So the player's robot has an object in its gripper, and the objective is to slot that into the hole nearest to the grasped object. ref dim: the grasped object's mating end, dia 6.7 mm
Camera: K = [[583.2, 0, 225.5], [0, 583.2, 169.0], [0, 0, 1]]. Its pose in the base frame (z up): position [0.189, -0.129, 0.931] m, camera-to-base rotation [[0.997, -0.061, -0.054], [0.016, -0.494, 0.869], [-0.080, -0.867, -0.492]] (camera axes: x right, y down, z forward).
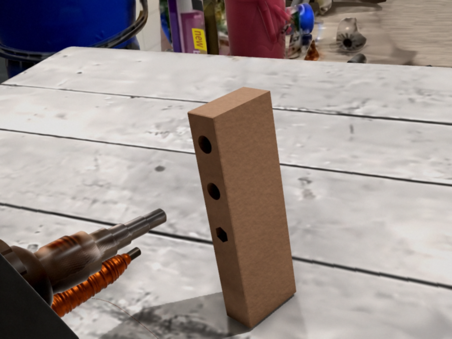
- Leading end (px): [162, 214]
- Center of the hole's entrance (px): [213, 191]
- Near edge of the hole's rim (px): [218, 188]
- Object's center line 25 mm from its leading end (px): [107, 242]
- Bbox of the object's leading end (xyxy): [157, 207, 167, 222]
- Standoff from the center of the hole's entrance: 26.1 mm
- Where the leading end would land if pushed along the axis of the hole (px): [213, 186]
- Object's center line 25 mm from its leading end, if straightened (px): [107, 246]
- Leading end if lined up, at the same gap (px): [163, 220]
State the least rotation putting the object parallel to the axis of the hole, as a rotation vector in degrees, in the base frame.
[3, -3, -1]
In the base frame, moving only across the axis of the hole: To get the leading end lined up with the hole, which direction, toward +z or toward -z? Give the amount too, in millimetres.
2.6 mm -z
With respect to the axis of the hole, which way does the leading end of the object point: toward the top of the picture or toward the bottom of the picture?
Down
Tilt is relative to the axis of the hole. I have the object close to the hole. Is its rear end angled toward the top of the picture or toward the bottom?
Top
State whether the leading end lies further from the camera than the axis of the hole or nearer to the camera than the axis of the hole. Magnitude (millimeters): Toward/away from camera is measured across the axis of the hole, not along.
1.8 mm nearer
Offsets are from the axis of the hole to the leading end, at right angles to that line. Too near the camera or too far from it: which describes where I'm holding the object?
Too near the camera.
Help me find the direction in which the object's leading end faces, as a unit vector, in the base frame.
[0.69, 0.72, -0.08]
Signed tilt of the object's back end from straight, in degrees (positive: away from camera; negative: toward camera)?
-4°
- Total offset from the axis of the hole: 2.6 mm
